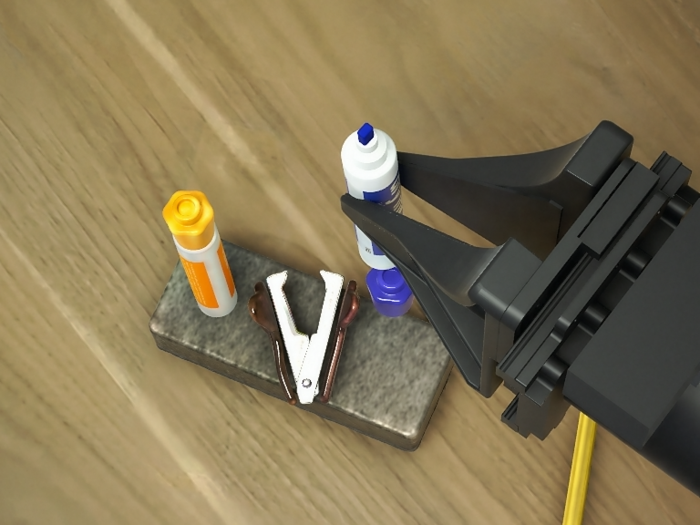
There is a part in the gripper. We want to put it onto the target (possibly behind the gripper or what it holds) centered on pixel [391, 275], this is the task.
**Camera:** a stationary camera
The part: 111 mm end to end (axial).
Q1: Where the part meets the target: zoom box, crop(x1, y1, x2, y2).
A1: crop(330, 220, 440, 330)
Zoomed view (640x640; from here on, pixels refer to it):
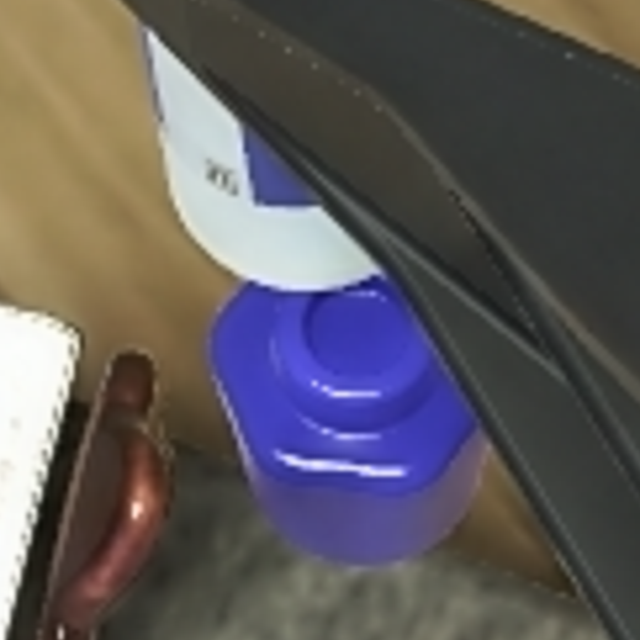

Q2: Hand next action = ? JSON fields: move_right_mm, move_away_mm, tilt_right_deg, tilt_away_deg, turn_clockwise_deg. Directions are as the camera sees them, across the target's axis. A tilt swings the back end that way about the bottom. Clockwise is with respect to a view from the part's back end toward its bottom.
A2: {"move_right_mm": 2.2, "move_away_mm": -0.9, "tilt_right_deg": 1, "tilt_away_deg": -1, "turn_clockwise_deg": 0}
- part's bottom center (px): (309, 157)
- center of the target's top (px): (356, 323)
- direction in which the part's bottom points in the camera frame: [0.07, 0.32, 0.95]
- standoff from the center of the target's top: 32.0 mm
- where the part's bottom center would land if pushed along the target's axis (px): (321, 313)
